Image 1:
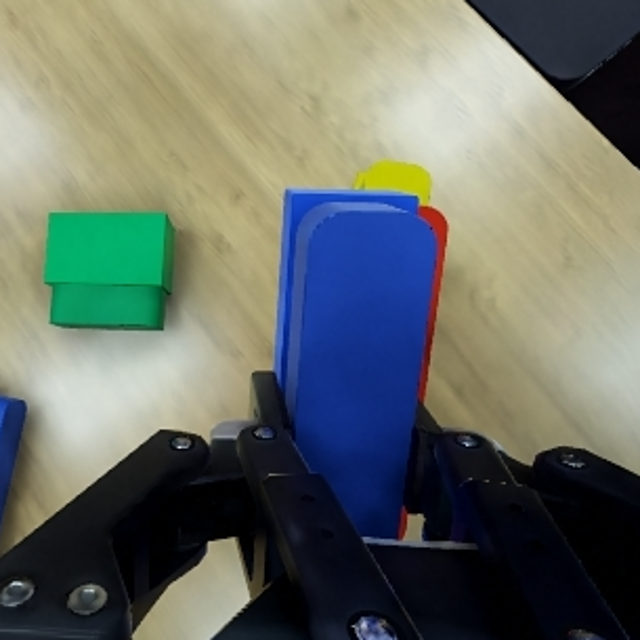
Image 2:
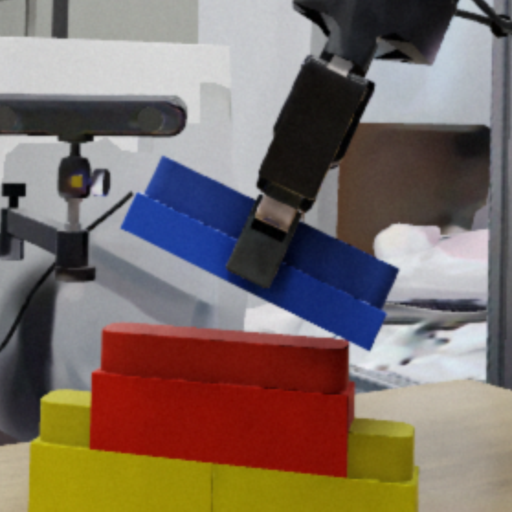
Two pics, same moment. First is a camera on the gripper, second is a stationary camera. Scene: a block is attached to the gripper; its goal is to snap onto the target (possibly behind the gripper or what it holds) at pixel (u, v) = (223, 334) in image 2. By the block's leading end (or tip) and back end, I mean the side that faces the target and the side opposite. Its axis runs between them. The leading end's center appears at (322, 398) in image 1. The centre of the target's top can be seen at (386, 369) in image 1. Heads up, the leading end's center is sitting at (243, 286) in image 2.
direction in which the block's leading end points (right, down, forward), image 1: [0.07, -0.27, 0.96]
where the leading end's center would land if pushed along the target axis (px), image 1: (314, 397)
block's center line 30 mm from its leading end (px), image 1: (341, 447)
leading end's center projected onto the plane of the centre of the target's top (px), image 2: (242, 345)
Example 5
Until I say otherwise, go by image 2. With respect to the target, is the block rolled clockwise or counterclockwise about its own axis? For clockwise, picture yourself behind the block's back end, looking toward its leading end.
counterclockwise
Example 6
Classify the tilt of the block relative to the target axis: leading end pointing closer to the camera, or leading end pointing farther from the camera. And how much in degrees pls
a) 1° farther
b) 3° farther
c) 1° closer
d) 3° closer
d
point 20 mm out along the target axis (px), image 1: (400, 367)
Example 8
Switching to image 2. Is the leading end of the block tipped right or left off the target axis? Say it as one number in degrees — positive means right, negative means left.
-24
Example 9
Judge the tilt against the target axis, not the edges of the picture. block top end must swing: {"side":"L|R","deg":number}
{"side":"L","deg":24}
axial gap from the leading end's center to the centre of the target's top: 2.8 cm
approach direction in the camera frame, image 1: [0.14, 0.15, 0.98]
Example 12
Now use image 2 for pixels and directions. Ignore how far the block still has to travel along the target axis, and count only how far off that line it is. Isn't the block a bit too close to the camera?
Yes
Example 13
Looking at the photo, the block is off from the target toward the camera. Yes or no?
Yes
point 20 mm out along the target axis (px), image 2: (224, 294)
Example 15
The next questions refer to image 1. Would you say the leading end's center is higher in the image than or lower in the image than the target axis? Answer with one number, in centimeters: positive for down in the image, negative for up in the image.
1.0
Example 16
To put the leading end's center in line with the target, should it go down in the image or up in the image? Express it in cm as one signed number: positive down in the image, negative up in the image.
-1.0
